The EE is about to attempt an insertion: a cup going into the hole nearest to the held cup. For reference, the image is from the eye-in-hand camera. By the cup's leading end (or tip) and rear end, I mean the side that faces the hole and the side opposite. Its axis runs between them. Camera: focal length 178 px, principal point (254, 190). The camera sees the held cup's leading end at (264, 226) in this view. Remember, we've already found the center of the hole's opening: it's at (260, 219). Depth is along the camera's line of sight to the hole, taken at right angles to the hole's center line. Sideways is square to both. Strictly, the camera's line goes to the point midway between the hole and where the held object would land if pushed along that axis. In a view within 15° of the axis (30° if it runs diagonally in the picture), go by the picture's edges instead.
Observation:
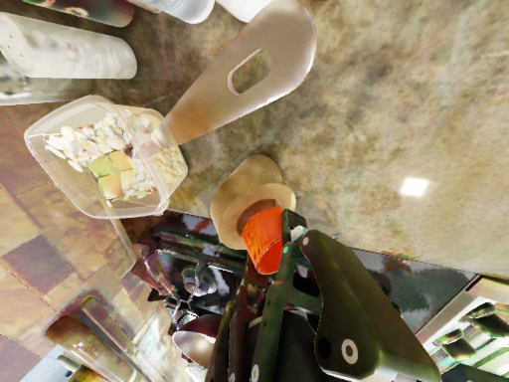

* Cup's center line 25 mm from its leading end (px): (278, 245)
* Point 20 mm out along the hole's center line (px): (270, 234)
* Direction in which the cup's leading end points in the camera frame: [-0.45, -0.55, 0.70]
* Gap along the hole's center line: 6.7 mm
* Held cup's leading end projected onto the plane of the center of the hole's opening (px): (261, 221)
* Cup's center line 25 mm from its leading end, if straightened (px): (277, 245)

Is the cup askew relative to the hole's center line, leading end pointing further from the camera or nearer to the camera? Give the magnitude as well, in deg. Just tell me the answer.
Nearer, 1.4°
